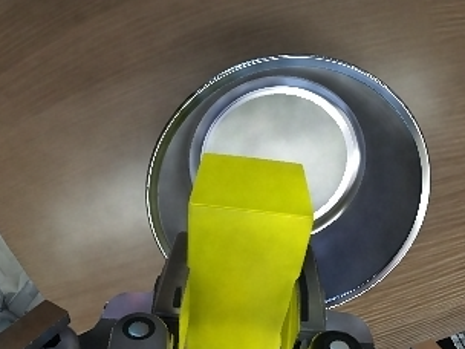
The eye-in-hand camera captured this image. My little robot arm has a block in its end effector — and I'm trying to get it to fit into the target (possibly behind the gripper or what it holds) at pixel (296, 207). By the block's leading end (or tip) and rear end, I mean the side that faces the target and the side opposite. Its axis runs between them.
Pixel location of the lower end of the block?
(243, 239)

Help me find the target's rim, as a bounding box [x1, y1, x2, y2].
[152, 62, 424, 313]

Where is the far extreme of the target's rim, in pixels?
(315, 309)

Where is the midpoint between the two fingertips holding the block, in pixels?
(241, 265)

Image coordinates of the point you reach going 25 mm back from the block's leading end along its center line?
(239, 291)

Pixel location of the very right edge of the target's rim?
(426, 177)

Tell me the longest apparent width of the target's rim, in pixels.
276 px

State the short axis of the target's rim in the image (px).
247 px

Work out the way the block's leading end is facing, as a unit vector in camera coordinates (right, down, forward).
[0.07, -0.61, 0.79]

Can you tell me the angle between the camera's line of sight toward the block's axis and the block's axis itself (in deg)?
36°

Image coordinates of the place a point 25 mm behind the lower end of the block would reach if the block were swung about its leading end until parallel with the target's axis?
(248, 287)

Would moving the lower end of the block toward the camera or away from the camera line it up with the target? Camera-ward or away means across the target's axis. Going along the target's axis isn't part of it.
away

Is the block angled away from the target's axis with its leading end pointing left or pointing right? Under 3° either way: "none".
right

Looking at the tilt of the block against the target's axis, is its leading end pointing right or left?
right

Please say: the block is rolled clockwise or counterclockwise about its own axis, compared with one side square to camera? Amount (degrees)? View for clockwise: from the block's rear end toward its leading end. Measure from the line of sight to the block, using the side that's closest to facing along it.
clockwise, 3°

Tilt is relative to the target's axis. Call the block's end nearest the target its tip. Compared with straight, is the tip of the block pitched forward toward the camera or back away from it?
The tip is pitched forward toward the camera.
